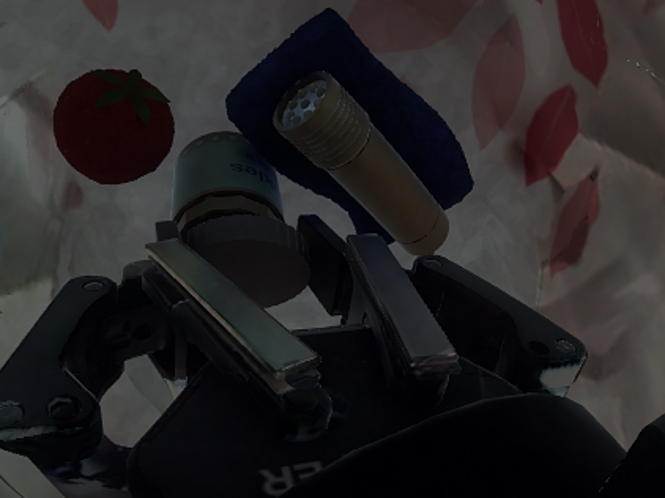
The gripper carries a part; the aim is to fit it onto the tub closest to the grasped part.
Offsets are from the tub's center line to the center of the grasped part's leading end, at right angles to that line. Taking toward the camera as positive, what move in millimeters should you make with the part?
-6.2 mm
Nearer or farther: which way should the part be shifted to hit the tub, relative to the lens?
Farther
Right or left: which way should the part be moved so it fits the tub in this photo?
left
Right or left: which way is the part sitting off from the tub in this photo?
right
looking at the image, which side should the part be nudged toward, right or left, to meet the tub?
left
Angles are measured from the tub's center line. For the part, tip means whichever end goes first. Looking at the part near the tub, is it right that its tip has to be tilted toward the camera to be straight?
No
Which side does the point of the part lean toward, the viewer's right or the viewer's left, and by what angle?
The viewer's right, 2°
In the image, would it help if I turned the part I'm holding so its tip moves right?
No
